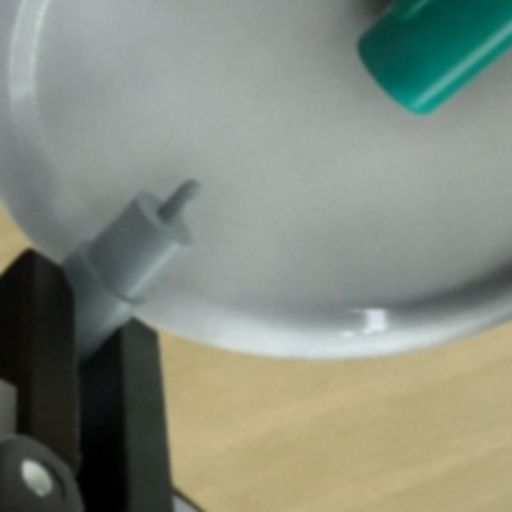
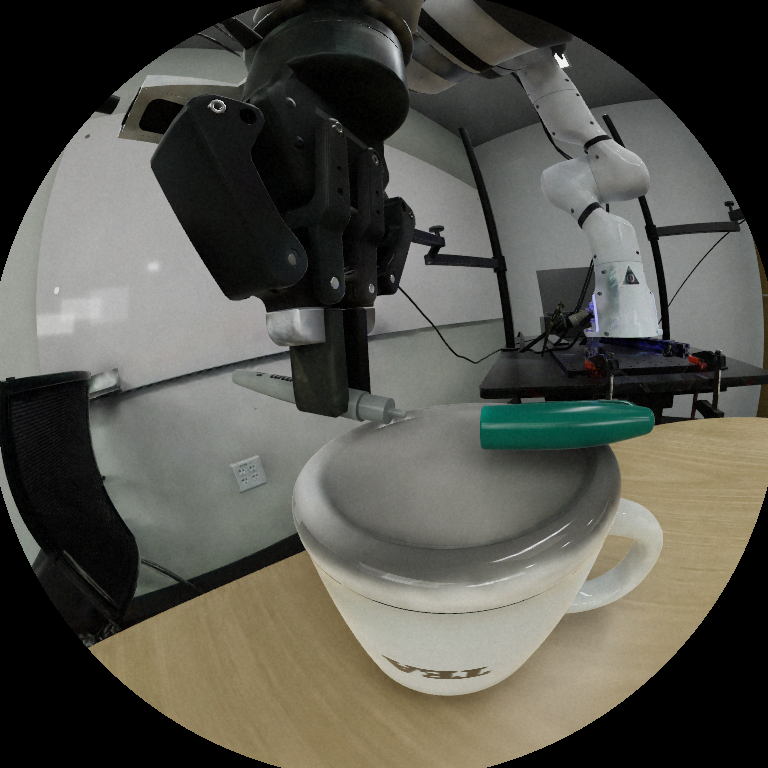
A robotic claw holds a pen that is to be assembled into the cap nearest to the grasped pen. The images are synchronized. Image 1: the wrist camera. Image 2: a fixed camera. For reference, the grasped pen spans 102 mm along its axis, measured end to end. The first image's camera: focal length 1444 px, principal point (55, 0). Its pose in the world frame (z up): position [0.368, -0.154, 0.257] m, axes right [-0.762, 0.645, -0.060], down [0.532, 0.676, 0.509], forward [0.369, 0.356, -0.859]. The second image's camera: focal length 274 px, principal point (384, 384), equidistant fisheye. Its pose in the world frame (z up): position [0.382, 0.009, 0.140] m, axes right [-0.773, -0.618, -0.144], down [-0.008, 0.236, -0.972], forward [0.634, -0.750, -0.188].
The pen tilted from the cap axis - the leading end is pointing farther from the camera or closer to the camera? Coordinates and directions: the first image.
Farther

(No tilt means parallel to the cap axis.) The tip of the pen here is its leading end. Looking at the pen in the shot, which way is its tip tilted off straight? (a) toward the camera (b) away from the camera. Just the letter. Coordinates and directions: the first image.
b

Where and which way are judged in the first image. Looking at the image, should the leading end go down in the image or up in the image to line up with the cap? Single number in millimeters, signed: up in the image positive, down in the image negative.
-5.8

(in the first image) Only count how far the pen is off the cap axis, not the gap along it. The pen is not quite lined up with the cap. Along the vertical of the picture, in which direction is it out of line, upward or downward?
Upward

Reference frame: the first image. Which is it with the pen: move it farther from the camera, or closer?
Move it farther from the camera, 4.9 mm.

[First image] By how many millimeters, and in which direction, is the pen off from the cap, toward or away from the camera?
4.9 mm toward the camera

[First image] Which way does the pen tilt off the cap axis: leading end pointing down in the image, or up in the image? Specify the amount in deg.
5° up

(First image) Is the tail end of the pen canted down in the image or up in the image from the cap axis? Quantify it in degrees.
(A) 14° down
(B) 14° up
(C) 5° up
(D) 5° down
D
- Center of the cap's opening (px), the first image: (392, 75)
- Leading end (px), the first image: (198, 182)
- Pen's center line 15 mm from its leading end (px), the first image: (121, 263)
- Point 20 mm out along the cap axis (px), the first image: (278, 175)
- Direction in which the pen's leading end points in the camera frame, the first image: [0.63, -0.73, -0.26]
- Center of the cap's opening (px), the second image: (483, 427)
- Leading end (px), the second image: (406, 415)
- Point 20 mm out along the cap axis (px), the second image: (417, 427)
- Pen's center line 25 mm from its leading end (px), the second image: (346, 402)
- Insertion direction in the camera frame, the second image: [0.88, -0.05, -0.47]
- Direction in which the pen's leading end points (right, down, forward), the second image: [0.88, 0.15, -0.44]
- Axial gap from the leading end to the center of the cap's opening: 26.6 mm
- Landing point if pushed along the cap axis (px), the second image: (485, 414)
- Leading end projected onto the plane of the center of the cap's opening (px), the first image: (348, 47)

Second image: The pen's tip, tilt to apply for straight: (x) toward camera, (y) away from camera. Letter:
x

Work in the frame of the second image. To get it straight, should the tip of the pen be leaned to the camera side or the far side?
Lean it 3° to the camera side.

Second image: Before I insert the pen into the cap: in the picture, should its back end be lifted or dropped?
Dropped
